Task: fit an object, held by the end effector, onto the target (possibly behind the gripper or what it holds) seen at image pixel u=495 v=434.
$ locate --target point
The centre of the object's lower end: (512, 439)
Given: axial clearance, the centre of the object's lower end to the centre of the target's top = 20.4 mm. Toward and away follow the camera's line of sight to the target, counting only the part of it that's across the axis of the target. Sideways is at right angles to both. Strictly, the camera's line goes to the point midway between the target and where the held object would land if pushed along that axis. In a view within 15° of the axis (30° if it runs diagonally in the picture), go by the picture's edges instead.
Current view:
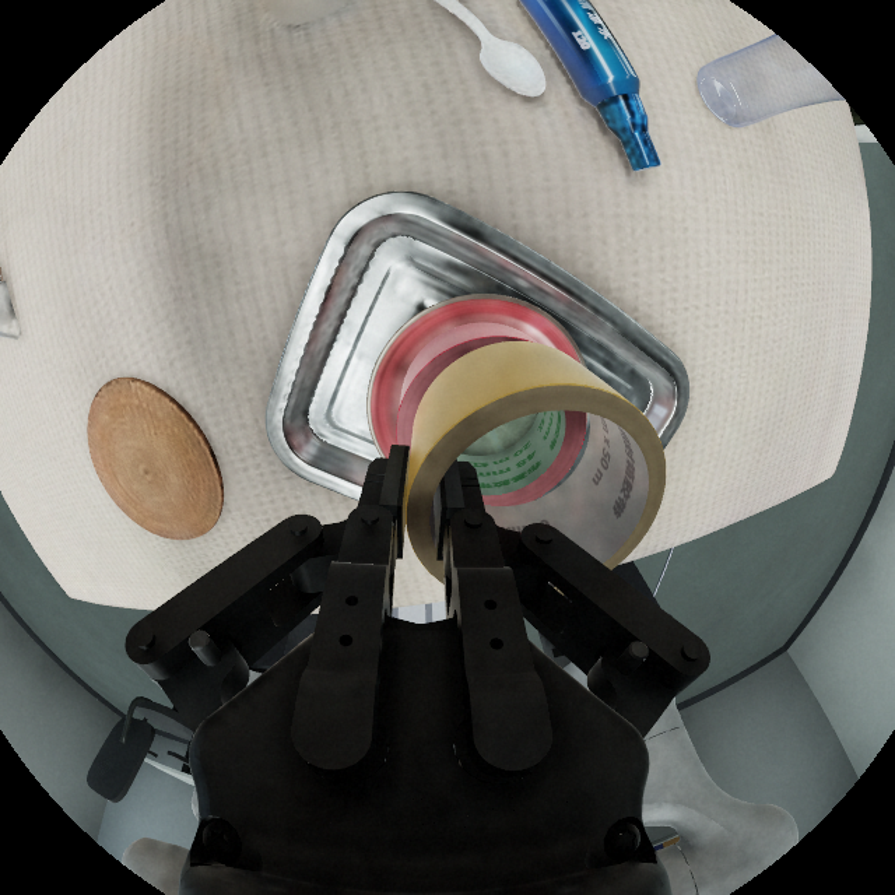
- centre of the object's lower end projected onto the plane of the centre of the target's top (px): (503, 422)
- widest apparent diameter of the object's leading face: 196 px
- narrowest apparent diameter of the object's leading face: 172 px
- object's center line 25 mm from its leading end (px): (525, 468)
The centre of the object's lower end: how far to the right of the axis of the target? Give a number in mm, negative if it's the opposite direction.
6.4
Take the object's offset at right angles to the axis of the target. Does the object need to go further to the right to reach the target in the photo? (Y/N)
N
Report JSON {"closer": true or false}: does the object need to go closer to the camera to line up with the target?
{"closer": false}
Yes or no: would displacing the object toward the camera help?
No
